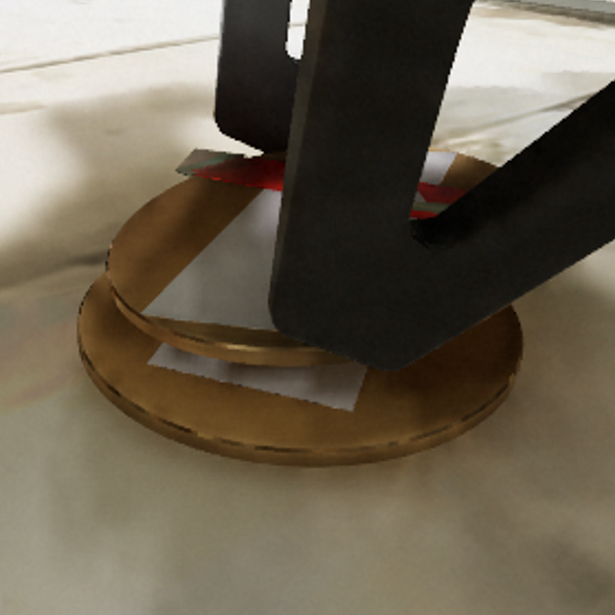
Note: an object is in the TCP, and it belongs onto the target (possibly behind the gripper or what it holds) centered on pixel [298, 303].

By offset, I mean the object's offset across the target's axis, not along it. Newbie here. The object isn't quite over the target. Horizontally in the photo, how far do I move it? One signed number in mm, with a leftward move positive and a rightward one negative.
+3 mm
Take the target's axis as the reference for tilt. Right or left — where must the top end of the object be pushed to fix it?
It must be pushed to the right.
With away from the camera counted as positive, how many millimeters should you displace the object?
-5 mm
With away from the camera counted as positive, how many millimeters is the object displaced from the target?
5 mm
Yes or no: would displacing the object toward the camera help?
Yes
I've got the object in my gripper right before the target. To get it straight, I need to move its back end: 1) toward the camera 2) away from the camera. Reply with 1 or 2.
2
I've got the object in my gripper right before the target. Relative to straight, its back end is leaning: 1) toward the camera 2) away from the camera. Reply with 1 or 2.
1
